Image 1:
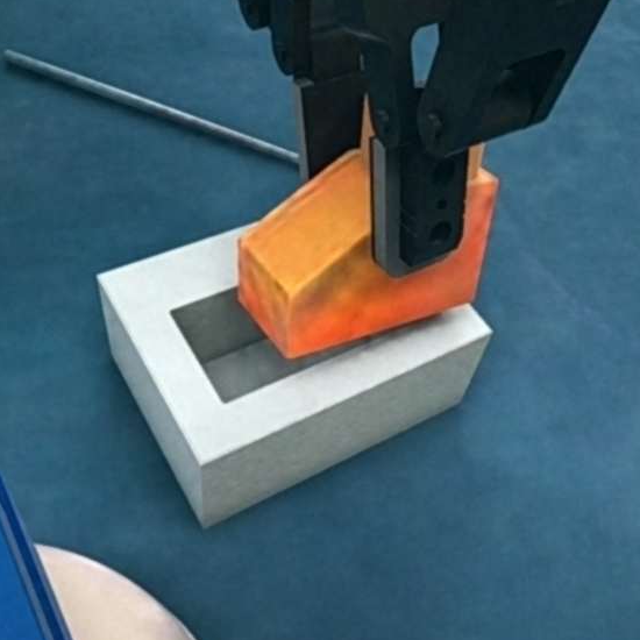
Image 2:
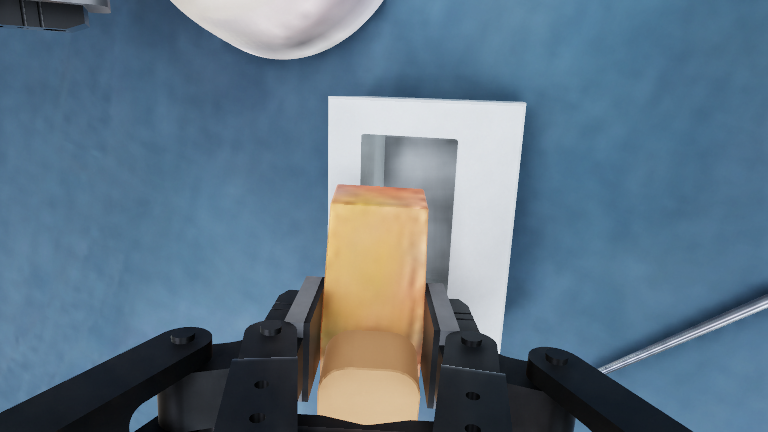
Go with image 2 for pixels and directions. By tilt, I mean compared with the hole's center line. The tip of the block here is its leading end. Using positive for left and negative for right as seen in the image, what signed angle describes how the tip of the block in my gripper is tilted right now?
15°

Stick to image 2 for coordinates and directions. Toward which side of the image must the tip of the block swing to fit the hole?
Right

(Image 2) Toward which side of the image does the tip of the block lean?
Left

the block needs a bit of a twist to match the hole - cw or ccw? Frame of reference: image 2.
ccw

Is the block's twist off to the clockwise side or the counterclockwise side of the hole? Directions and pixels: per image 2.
clockwise

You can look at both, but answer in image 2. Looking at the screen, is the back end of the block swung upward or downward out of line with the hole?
downward

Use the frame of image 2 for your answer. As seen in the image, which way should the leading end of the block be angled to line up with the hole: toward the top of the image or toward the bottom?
bottom

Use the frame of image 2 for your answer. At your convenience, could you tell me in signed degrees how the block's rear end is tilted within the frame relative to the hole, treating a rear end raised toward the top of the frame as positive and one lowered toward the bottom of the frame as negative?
-6°

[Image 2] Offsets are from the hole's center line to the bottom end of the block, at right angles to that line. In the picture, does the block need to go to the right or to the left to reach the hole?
It needs to go to the right.

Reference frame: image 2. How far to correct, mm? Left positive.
-9 mm

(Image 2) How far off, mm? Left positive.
9 mm

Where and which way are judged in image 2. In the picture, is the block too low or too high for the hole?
It's too low in the picture.
